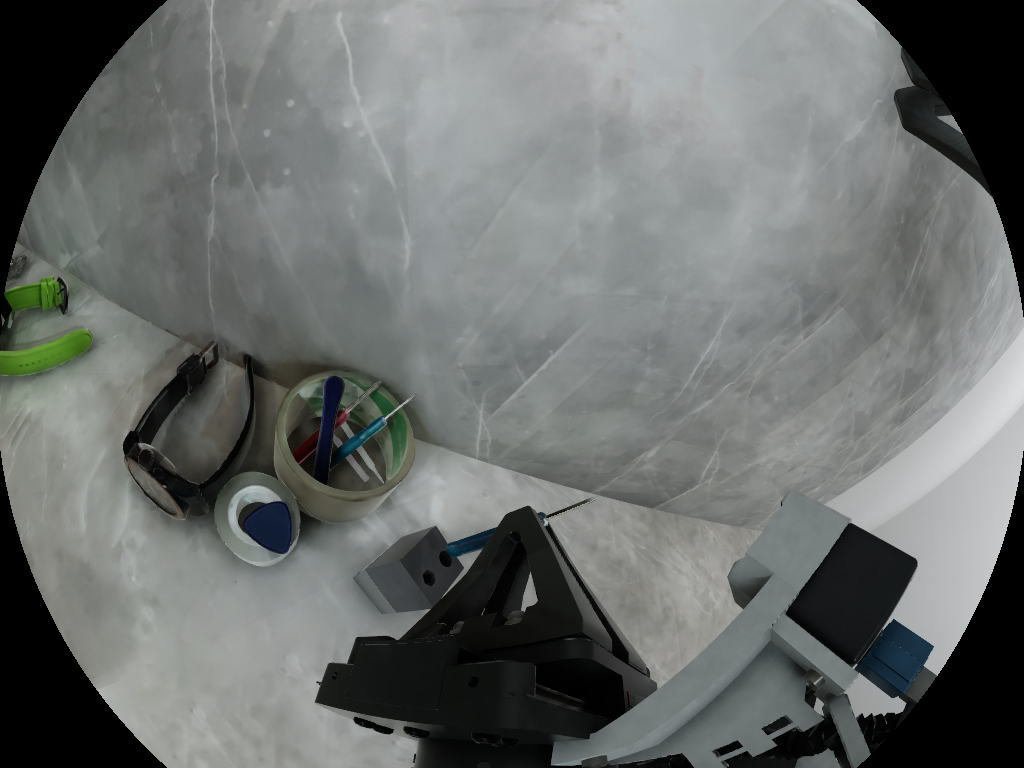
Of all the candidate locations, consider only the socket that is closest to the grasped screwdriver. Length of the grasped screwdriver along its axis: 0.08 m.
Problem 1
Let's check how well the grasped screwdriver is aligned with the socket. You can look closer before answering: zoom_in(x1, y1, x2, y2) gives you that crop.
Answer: zoom_in(410, 520, 510, 620)
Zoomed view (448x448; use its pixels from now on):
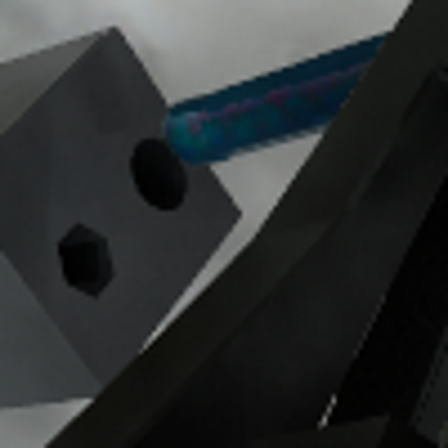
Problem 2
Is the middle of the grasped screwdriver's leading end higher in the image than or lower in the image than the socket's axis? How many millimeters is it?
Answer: 4 mm higher
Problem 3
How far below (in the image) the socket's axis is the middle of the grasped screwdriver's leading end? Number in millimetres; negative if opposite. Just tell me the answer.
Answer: -4
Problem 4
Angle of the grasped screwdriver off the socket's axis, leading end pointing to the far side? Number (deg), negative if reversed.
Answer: -4
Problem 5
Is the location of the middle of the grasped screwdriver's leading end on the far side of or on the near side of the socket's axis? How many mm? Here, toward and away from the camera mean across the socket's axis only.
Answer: 4 mm to the near side
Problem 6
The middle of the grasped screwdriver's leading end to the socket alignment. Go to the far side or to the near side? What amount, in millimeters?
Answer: 4 mm to the far side
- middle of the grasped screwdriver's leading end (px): [176, 137]
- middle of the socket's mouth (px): [159, 175]
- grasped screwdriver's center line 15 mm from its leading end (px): [281, 105]
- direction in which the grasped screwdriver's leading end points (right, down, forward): [-0.84, 0.46, 0.30]
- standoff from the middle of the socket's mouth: 7 mm
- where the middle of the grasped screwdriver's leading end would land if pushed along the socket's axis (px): [130, 150]
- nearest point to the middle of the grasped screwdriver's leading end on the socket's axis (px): [205, 162]
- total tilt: 4 deg
